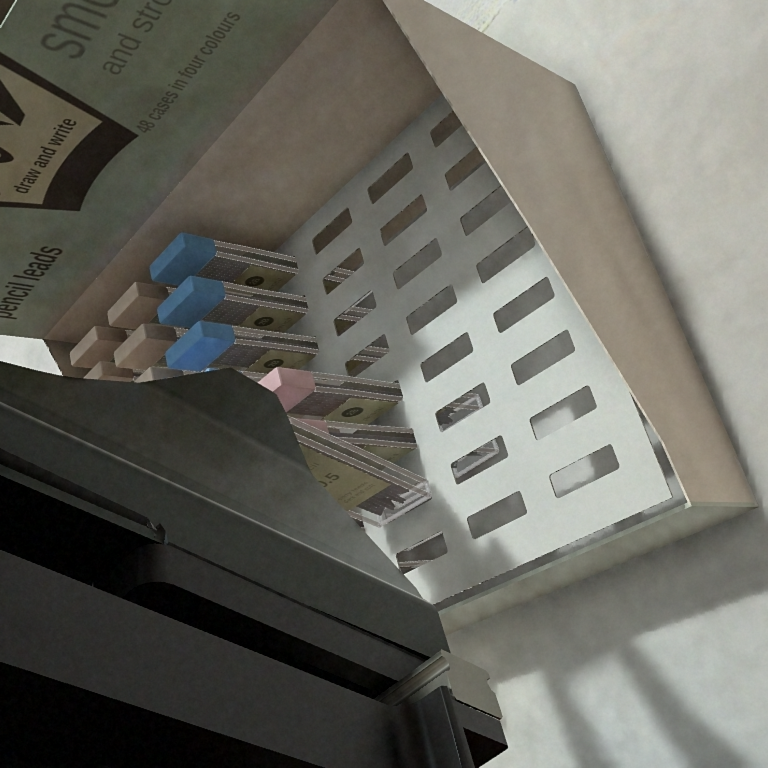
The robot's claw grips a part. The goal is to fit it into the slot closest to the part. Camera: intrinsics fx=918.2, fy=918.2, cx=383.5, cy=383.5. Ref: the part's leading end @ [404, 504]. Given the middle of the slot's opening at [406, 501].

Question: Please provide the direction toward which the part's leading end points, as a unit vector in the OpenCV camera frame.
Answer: [0.64, 0.35, 0.68]
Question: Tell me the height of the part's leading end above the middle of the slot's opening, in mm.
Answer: 3.2 mm
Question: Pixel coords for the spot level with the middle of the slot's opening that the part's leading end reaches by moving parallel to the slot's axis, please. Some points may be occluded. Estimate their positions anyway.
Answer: [412, 504]
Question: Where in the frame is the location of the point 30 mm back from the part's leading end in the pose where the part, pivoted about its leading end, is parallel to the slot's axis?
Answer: [312, 503]
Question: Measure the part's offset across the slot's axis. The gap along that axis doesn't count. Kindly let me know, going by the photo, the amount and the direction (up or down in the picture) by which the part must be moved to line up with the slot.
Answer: Up, 0.8 mm
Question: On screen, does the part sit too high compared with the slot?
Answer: No
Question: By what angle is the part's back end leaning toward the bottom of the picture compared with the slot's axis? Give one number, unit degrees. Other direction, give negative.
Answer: -15
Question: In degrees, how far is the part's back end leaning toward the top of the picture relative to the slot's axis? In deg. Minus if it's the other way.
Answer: 15
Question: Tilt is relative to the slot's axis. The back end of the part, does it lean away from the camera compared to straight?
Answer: No
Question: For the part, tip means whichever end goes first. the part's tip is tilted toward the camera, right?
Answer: no
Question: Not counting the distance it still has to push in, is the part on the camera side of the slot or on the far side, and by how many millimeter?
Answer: On the camera side, 2.3 mm.
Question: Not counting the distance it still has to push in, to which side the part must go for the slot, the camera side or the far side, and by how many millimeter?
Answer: To the far side, 2.3 mm.
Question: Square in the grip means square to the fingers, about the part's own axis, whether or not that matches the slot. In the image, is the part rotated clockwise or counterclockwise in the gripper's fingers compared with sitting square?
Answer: clockwise
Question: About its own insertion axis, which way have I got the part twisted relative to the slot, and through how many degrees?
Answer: Counterclockwise, through 6 degrees.
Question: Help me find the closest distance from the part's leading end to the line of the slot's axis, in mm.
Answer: 2.5 mm
